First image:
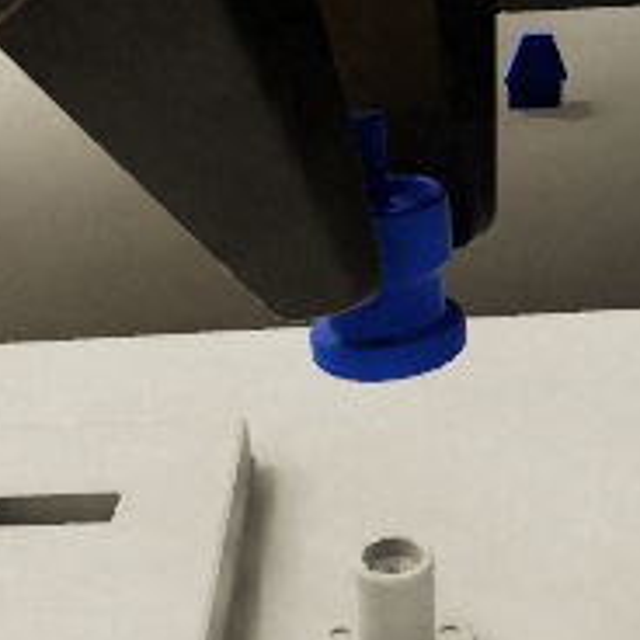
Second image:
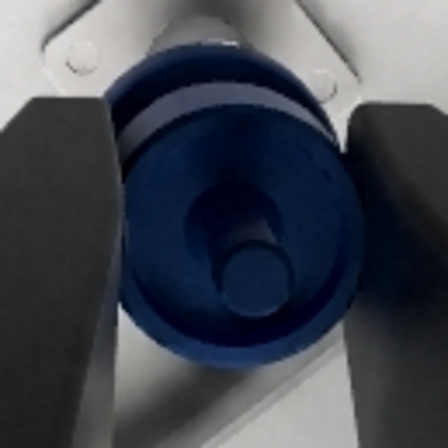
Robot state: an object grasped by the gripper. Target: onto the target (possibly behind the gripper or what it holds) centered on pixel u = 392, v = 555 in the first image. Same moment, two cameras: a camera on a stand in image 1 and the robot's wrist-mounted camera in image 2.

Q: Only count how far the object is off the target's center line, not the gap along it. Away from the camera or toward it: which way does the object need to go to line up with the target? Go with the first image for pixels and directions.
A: toward
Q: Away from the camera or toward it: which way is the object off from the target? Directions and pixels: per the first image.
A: away
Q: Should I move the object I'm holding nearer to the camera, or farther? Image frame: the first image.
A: I should move it nearer.
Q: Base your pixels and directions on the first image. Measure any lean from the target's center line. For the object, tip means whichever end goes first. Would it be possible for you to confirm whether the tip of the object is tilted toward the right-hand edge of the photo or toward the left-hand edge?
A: It is tilted toward the right-hand edge.
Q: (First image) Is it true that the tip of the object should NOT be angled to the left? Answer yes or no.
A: no
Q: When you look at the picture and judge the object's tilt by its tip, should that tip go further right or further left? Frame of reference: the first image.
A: The tip should go further left.
